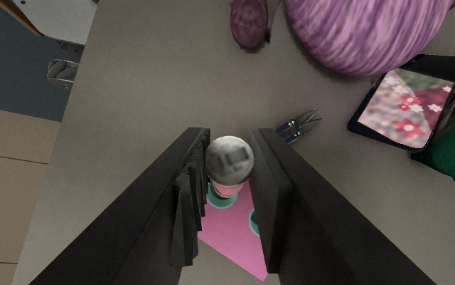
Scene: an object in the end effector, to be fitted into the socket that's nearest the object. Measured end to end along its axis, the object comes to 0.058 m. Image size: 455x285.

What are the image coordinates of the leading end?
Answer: [227, 182]
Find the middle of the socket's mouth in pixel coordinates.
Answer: [221, 191]
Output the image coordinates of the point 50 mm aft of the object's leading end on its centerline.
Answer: [229, 164]
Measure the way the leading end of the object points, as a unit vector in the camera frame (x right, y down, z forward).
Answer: [-0.01, 0.37, 0.93]
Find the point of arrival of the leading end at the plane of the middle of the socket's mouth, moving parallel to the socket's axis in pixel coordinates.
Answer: [228, 180]
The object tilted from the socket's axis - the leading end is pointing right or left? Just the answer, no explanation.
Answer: Left
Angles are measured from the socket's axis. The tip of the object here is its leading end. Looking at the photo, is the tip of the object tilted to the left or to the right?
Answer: To the left.
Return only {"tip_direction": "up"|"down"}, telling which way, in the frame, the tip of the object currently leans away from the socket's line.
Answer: {"tip_direction": "down"}
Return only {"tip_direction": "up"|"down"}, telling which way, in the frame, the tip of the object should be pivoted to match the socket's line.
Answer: {"tip_direction": "up"}
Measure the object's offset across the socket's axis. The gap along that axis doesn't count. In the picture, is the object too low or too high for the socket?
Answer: It's too high in the picture.
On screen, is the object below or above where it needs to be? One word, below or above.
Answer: above
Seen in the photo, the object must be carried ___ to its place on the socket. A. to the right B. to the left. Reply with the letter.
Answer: B
